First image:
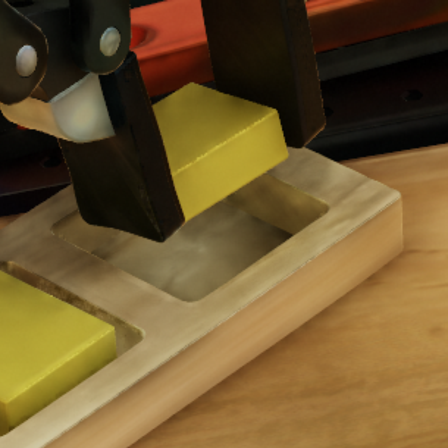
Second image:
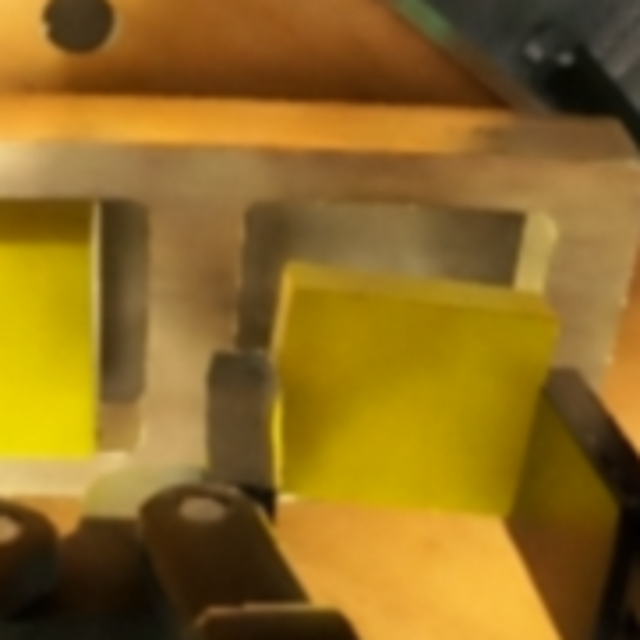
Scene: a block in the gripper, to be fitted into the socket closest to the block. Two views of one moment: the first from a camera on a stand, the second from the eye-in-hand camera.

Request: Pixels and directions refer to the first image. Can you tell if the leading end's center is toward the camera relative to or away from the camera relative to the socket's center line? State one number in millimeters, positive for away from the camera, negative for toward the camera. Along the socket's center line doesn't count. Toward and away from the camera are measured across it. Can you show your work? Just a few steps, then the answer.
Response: The first image: leading end at [185, 181], socket at [190, 219]
The second image: leading end at [394, 375], socket at [386, 338]
Let g be the gap along the axis, d the offset away from the first image's camera, and s the offset to the right in the first image
s ≈ -0.4 mm
In the first image it looks 7.2 mm out along the axis: 0.82 g + 0.57 d = 7.2
In the second image it looks -0.3 mm across the axis (right is positive): 0.9 d + 0.44 s = -0.3
Solving: g = 8.9 mm, d = -0.1 mm
Final answer: -0.1

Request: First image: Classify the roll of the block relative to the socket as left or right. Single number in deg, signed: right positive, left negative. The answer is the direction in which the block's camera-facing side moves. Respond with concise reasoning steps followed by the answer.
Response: Across its leading end, its midline runs from [121, 220] to [247, 142]
Matched to the socket, that would run from [125, 222] to [242, 141]
So it's rolled about 5° left
Final answer: -5

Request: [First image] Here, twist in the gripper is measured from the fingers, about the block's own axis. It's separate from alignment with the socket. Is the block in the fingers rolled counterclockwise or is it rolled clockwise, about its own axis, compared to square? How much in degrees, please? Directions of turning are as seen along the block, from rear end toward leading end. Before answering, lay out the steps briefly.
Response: Across its leading end, its midline runs from [121, 220] to [247, 142]
Square in the fingers, that would run from [124, 222] to [243, 141]
So it's rolled about 4° clockwise
Final answer: 4° clockwise

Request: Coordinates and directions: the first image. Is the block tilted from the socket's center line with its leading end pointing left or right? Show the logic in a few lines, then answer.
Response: Leading end at [185, 181]
10 mm back along its center line: [172, 134]
If it were straight, that would be at [181, 136]
The difference has a component of 8.4 px left
At about 5.39 px/mm, that's 8.4 / 5.39 = 1.6 mm
Its rear end leans asin(1.6 / 10) = 9° that way, so its leading end points right
Final answer: Right

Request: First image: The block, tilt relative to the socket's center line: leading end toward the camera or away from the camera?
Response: Toward

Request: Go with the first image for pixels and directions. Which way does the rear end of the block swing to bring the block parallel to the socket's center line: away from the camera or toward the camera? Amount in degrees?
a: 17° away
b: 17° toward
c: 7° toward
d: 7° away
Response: c
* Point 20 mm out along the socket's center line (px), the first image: [182, 130]
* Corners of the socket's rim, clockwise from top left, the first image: [45, 231], [188, 139], [336, 207], [192, 305]
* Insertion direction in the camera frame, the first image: [0.10, 0.80, 0.60]
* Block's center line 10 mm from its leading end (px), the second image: [406, 407]
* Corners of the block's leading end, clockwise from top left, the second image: [281, 259], [539, 290], [496, 481], [250, 456]
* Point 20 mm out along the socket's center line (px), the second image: [410, 430]
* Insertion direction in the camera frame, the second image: [0.02, -0.52, 0.85]
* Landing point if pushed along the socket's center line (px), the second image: [384, 337]
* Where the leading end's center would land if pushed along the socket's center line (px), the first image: [188, 219]
